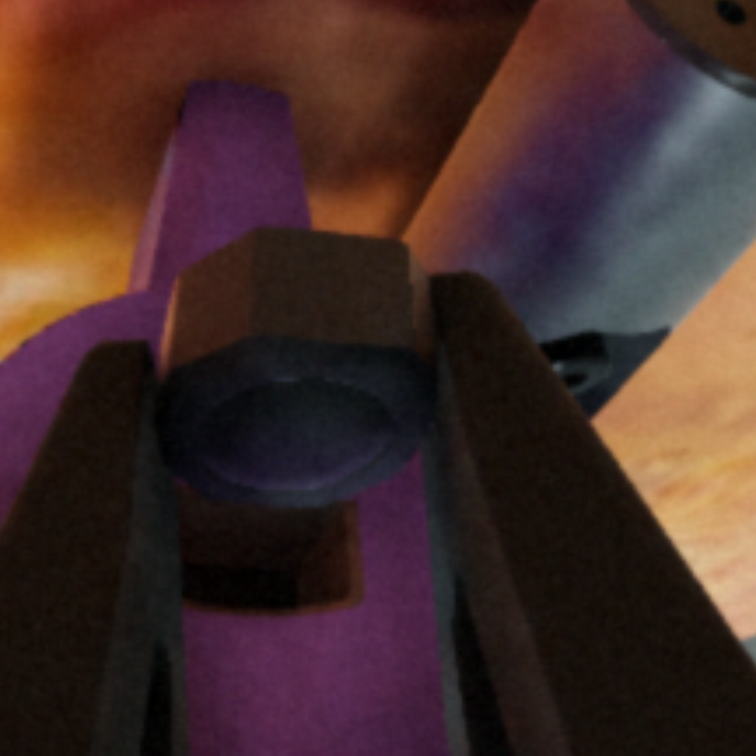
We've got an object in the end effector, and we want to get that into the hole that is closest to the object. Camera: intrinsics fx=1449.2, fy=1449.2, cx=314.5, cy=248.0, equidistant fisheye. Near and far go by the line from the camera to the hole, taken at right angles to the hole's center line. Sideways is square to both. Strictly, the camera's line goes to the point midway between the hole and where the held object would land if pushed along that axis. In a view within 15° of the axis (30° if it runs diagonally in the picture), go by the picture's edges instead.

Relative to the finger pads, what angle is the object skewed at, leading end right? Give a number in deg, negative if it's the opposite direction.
-12

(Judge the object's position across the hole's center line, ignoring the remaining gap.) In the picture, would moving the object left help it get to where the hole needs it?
No

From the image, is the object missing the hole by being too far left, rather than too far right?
Yes

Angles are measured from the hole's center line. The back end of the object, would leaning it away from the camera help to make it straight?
Yes

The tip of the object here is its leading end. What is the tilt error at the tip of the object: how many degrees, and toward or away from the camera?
6° away from the camera

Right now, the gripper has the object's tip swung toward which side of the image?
Right

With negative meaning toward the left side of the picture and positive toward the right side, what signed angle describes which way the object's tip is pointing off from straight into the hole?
+2°

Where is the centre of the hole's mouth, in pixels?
(241,552)

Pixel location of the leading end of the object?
(262,457)

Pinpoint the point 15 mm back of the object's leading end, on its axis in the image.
(307,353)

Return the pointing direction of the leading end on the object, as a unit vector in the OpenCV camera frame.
[-0.19, 0.48, 0.86]

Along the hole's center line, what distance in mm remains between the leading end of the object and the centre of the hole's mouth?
14.1 mm

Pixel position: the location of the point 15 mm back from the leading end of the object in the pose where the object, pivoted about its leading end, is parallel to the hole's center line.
(331,336)

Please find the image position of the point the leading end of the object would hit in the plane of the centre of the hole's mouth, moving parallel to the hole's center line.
(213,542)

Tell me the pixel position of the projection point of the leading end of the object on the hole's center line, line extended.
(294,468)
